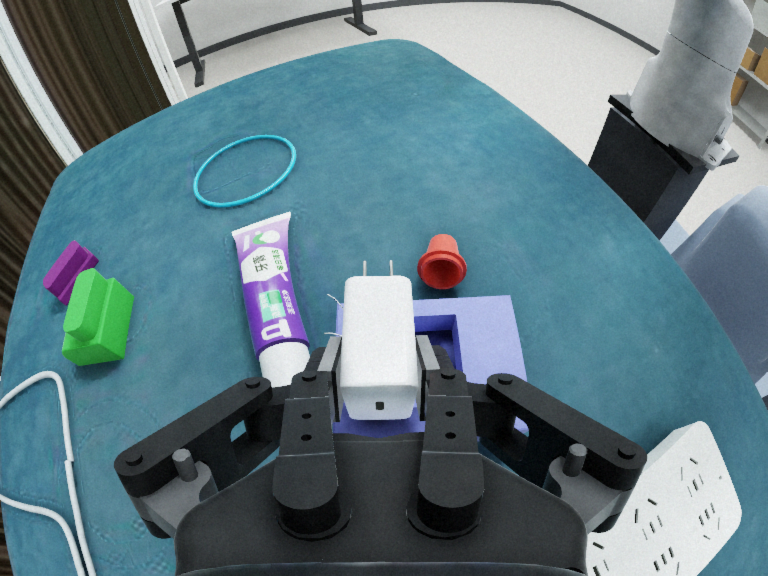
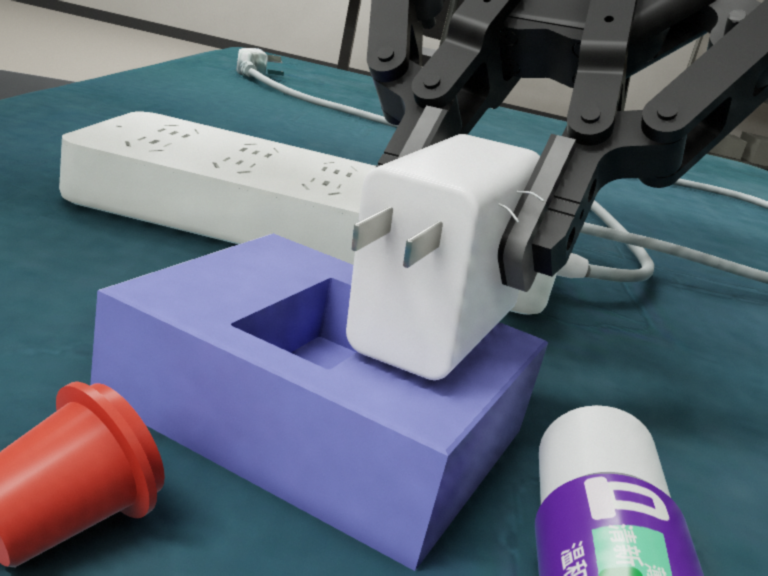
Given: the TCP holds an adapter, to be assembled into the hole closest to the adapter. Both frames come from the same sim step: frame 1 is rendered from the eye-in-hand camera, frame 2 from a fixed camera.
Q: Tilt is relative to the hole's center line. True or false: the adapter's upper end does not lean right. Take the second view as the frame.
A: true

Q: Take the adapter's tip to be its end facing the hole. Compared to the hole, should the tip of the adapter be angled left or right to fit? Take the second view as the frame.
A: Left.

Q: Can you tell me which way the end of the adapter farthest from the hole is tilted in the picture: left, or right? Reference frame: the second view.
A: Left

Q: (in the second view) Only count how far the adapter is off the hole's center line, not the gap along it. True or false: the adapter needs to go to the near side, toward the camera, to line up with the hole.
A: False

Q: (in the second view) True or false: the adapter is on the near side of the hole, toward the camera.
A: True

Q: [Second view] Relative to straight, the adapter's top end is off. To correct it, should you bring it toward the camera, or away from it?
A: away

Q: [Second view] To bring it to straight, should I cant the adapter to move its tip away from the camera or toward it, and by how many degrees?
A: Tip toward the camera, 3°

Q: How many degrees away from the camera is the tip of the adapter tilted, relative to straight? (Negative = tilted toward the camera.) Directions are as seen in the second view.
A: 3°

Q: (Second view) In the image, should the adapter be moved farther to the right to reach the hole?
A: No

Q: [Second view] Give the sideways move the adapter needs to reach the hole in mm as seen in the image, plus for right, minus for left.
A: -29 mm

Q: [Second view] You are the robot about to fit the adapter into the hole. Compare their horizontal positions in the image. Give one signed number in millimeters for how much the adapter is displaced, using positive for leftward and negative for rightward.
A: -29 mm
